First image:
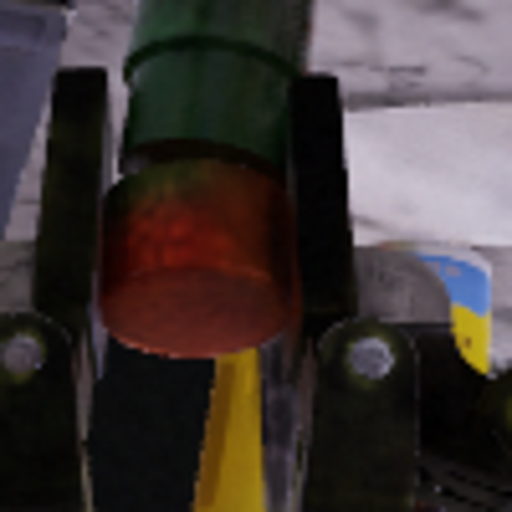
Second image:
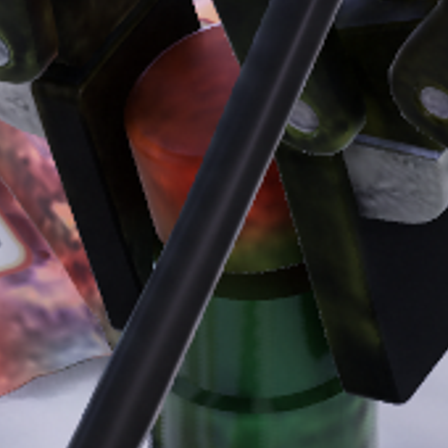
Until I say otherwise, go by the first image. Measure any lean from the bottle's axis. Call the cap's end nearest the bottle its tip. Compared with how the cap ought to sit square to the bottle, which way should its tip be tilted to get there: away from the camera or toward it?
Toward it
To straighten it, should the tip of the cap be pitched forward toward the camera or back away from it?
The tip should be pitched forward toward the camera.
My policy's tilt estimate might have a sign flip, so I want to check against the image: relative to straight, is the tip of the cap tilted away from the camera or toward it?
The tip is tilted away from the camera.
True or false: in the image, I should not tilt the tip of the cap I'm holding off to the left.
True
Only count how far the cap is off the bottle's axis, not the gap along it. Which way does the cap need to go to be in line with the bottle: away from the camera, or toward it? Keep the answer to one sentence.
It needs to go toward the camera.
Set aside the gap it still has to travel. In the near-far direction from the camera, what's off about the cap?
It's too far from the camera.
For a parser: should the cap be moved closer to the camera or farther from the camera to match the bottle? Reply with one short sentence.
It should be moved closer to the camera.
